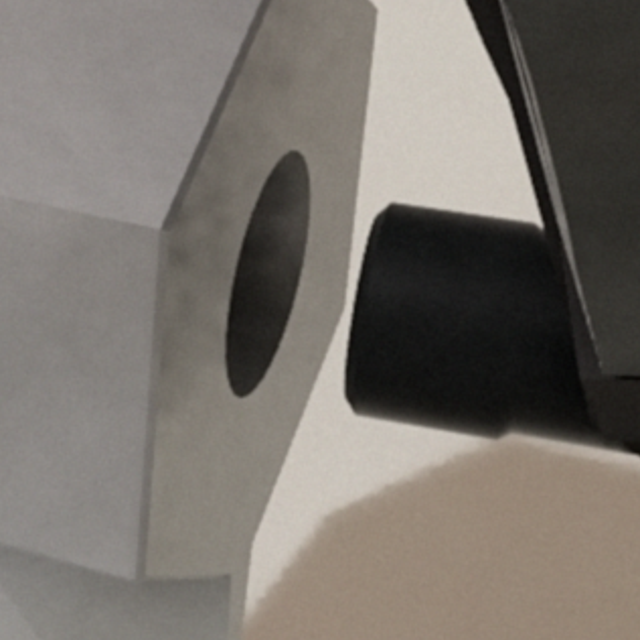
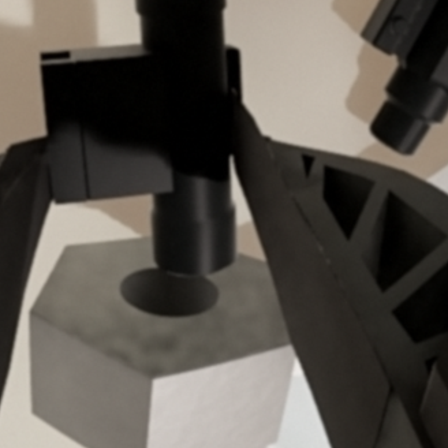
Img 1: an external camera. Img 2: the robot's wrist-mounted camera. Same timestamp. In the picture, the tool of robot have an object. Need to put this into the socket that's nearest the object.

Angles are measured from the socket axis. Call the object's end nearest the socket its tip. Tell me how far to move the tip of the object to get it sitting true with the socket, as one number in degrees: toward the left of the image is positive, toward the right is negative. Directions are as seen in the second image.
8°
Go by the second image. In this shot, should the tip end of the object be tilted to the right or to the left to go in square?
It should be tilted to the left.
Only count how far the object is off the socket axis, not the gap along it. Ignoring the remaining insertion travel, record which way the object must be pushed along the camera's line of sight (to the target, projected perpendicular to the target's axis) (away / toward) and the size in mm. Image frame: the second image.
Away, 2 mm
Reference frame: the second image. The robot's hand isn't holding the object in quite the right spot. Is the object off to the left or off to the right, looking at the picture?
It's off to the right.
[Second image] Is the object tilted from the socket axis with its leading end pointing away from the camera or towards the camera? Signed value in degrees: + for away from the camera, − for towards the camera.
-1
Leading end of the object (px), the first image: (361, 306)
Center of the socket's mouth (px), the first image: (269, 274)
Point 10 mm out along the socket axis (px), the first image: (387, 300)
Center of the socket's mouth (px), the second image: (169, 290)
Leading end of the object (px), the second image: (195, 259)
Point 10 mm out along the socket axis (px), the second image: (173, 250)
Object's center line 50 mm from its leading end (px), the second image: (181, 18)
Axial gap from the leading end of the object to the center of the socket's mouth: 9 mm
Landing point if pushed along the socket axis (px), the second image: (191, 296)
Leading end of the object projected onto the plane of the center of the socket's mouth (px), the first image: (251, 282)
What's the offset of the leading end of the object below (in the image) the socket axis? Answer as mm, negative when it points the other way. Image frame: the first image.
1
